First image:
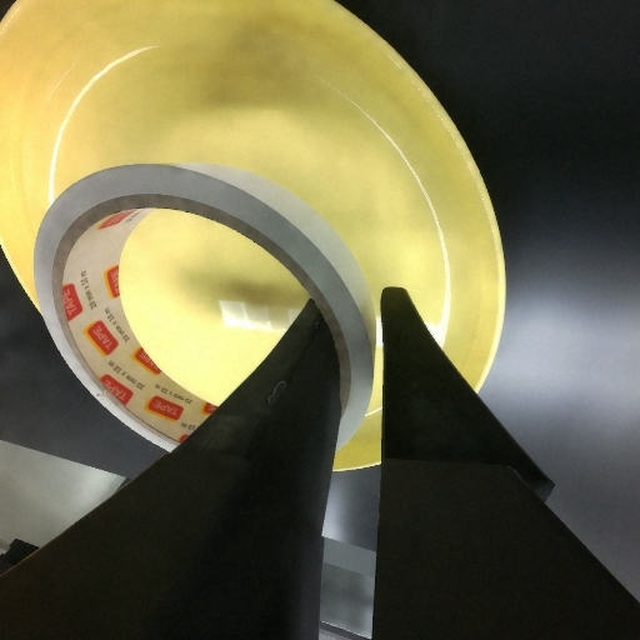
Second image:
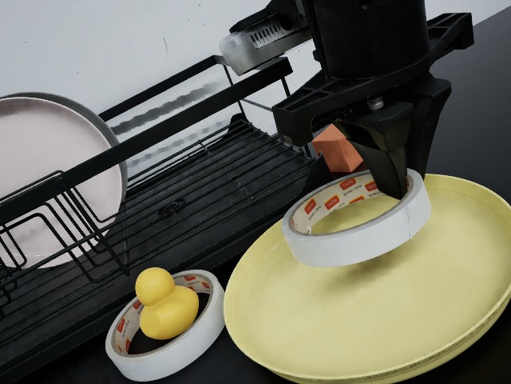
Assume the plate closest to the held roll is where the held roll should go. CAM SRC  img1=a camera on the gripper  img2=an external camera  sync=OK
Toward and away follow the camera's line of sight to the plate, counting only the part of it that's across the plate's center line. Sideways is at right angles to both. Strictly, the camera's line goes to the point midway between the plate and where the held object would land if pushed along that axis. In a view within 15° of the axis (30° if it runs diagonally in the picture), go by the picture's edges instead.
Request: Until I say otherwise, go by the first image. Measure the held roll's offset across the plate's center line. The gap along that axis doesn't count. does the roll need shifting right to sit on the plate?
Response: no
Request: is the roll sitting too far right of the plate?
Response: yes
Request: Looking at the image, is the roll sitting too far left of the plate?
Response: No
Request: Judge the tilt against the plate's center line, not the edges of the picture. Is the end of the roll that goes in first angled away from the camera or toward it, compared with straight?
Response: away
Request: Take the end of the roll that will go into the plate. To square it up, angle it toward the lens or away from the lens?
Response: Toward the lens
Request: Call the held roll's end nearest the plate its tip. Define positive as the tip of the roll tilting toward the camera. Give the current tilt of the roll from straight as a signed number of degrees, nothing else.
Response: -6
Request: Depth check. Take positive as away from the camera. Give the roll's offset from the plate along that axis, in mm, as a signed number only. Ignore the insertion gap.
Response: -14.8
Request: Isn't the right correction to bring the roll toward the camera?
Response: No
